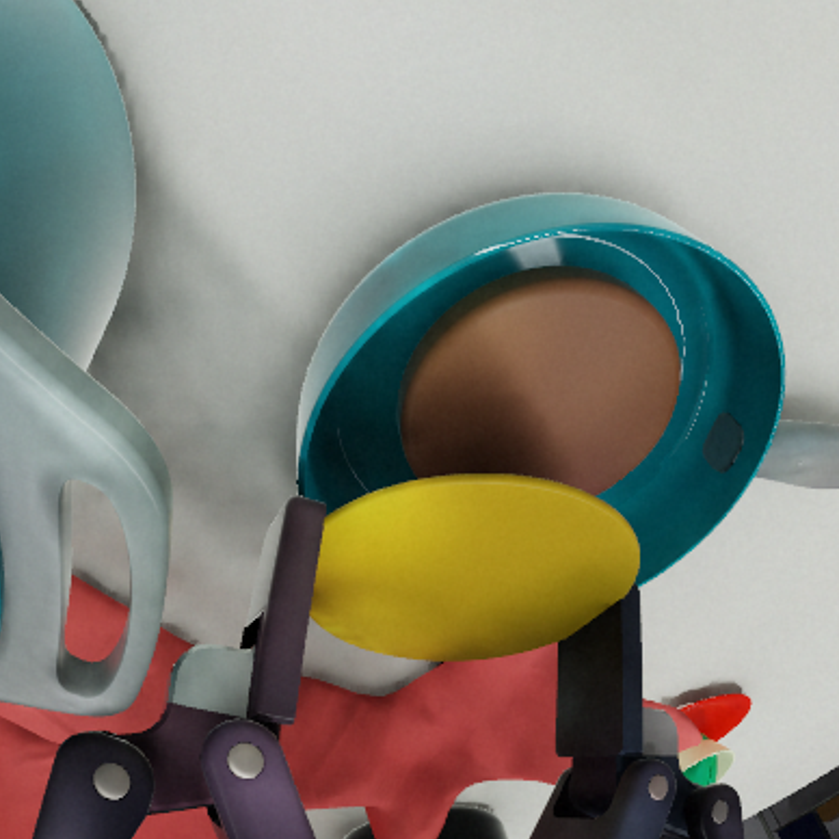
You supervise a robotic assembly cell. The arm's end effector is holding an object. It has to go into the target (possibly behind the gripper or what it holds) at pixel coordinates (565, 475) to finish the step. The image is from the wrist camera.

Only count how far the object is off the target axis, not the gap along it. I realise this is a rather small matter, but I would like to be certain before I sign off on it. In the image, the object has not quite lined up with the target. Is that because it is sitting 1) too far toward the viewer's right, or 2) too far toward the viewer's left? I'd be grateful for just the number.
2

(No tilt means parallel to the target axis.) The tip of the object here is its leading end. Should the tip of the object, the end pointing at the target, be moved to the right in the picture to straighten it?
No

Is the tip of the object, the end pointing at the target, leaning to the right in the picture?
Yes

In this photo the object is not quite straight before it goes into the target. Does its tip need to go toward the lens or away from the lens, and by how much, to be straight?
Away from the lens, 4°
